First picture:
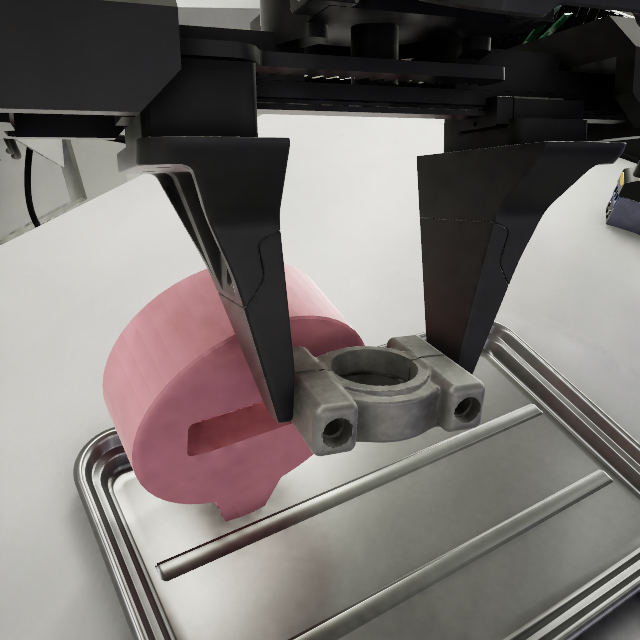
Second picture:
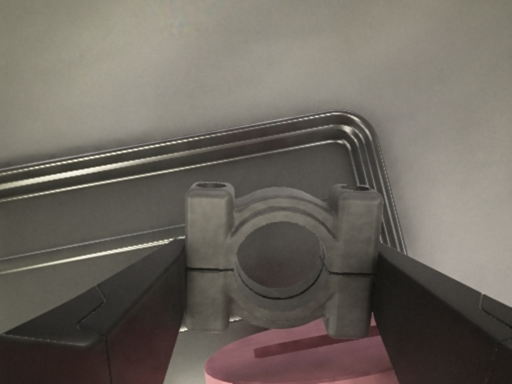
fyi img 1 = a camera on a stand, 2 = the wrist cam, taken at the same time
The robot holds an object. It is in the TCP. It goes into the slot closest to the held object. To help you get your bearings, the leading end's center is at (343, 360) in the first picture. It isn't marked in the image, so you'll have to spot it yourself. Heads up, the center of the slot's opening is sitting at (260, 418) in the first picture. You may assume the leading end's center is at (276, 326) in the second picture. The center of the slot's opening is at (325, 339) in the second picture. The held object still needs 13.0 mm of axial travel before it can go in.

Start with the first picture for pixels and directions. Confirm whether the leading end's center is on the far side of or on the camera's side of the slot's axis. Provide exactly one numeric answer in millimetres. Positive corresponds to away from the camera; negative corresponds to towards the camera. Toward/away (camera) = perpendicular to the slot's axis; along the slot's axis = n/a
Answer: -19.2
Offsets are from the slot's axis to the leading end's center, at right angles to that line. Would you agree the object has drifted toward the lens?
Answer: Yes
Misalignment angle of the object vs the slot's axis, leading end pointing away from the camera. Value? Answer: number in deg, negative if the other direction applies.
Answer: 23.6
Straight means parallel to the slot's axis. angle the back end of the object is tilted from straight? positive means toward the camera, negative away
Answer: +23.6°
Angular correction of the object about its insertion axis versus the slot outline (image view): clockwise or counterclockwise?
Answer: counterclockwise
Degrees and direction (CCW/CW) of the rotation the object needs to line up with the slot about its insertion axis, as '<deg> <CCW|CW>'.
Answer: 2.6 CCW
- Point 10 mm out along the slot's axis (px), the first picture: (274, 440)
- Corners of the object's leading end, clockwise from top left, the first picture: (268, 347), (415, 331), (411, 371), (267, 390)
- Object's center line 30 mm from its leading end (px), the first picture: (388, 405)
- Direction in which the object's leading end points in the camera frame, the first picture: [-0.36, -0.34, 0.87]
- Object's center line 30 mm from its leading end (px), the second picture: (282, 220)
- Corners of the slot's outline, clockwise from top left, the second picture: (253, 347), (386, 322), (405, 330), (254, 359)
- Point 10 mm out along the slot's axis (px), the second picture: (320, 310)
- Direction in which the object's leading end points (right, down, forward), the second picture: [-0.04, 0.98, 0.19]
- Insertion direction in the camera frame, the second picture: [0.17, 0.97, -0.16]
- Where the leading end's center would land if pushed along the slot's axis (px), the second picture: (285, 376)
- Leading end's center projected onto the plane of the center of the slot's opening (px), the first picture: (322, 333)
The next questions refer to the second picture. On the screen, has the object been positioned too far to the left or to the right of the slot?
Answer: It has been positioned too far to the left.
